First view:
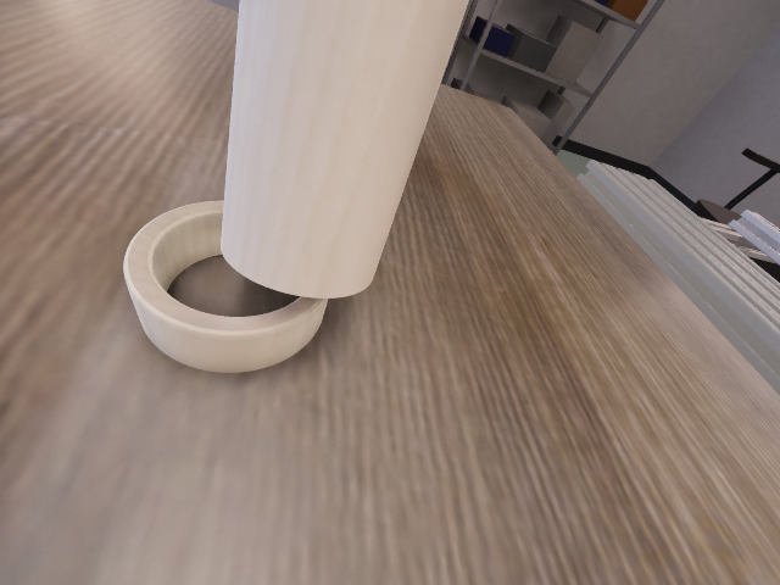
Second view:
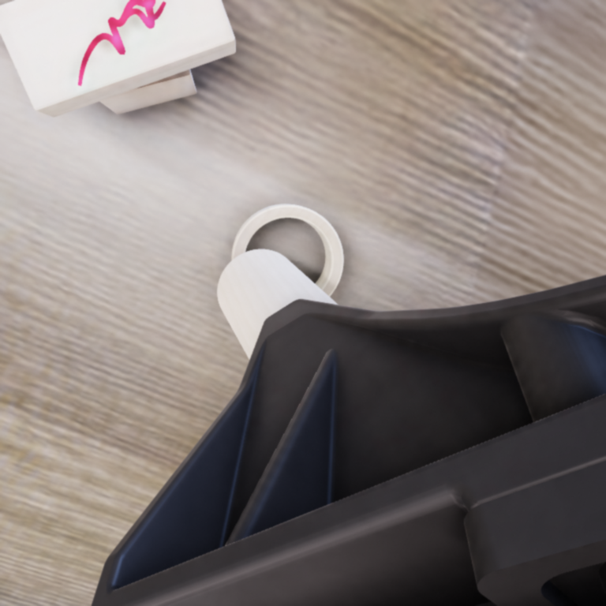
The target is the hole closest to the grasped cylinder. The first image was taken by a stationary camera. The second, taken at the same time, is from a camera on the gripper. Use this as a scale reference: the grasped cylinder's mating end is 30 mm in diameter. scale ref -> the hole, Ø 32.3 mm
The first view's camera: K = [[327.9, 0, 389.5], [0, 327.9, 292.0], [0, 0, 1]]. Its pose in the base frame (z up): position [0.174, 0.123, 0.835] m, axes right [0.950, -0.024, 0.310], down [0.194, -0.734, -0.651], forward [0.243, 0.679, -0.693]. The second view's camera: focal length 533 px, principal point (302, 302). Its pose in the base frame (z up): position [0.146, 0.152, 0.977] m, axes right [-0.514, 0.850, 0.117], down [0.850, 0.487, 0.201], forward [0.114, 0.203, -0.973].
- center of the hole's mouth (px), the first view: (240, 255)
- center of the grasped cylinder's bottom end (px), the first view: (303, 255)
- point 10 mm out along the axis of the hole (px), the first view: (240, 219)
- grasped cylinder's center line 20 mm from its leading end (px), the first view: (324, 155)
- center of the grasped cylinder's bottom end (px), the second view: (258, 289)
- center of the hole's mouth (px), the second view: (288, 261)
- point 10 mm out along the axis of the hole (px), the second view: (291, 265)
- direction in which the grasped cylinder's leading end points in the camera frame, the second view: [-0.33, -0.35, 0.88]
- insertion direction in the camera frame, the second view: [-0.12, -0.20, 0.97]
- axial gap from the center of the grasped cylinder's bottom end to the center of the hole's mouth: 8.8 mm
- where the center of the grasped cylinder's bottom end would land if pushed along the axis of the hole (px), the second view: (257, 285)
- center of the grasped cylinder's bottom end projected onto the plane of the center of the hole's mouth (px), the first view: (298, 284)

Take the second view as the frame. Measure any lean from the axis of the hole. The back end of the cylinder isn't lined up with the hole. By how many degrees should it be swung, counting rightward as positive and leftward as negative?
-13°

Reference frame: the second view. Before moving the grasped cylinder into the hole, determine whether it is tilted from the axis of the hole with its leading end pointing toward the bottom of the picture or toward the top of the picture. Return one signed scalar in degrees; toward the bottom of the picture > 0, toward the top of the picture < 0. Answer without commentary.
-9

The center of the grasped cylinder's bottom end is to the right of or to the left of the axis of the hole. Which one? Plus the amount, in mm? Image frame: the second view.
11.5 mm left

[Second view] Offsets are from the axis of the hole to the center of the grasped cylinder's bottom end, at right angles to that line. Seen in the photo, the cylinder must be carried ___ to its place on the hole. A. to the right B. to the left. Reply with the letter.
A

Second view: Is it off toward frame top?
No

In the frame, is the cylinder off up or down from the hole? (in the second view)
down
